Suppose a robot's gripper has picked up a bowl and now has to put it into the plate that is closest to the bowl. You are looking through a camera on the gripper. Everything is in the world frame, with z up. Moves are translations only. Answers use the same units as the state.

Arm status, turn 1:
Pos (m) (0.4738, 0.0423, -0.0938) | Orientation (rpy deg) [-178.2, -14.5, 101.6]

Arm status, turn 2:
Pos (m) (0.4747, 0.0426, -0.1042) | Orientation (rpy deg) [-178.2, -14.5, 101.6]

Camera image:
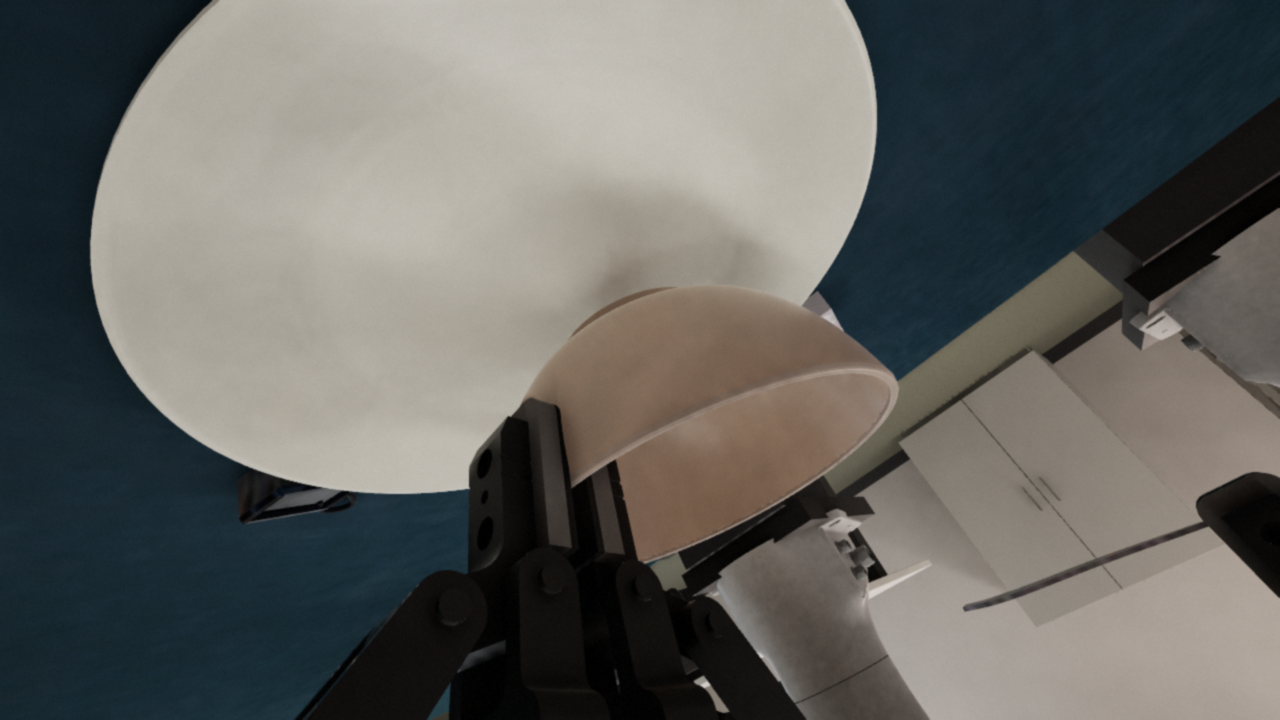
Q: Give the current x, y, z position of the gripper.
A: (0.4747, 0.0426, -0.1042)
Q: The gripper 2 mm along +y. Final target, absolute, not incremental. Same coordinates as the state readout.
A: (0.4747, 0.0446, -0.1042)
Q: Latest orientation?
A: [-178.2, -14.5, 101.6]
